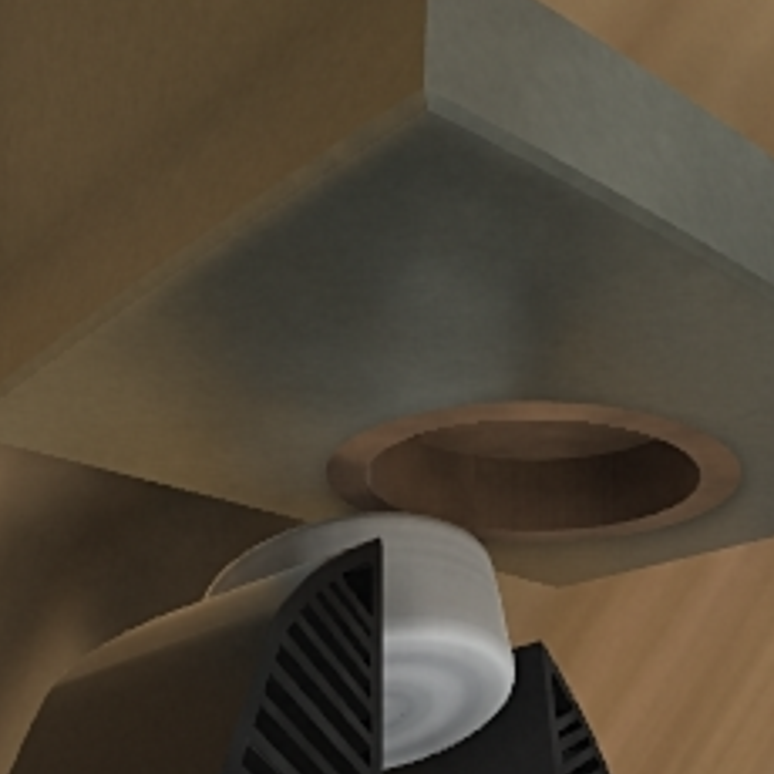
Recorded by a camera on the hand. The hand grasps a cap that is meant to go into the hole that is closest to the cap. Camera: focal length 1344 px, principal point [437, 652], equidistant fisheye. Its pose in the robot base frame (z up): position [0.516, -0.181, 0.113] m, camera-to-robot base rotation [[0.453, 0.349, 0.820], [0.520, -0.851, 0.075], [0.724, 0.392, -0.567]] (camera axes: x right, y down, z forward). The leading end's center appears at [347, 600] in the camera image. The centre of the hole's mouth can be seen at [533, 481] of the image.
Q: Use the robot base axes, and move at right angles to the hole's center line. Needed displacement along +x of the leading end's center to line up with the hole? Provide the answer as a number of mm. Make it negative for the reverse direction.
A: -5
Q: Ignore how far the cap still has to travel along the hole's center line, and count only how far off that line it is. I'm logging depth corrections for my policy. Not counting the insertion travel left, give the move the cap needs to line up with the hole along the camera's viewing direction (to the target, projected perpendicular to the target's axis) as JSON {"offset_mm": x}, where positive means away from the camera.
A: {"offset_mm": -15}
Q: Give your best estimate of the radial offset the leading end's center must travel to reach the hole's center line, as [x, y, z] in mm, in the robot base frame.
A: [-5.0, 10.9, 20.8]
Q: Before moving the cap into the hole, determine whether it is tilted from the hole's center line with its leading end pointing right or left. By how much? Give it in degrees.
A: Left, 13°
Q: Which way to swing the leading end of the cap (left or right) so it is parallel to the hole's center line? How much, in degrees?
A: Right, 13°
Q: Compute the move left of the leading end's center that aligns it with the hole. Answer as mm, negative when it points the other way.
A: -18
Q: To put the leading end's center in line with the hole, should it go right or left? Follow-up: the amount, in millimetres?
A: Right, 18 mm
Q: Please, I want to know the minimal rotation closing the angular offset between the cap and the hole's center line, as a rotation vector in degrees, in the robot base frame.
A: [20, 7, 6]
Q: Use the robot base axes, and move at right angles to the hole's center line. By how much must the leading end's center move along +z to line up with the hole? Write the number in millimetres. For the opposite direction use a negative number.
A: 21
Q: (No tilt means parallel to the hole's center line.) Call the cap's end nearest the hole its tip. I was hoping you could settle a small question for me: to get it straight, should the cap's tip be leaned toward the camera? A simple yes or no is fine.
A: Yes
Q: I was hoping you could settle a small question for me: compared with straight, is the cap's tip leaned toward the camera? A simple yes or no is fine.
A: No
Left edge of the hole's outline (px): [365, 477]
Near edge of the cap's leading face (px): [328, 516]
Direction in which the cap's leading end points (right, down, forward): [-0.22, -0.85, 0.48]
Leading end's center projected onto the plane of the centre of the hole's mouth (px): [350, 525]
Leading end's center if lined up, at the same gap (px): [533, 564]
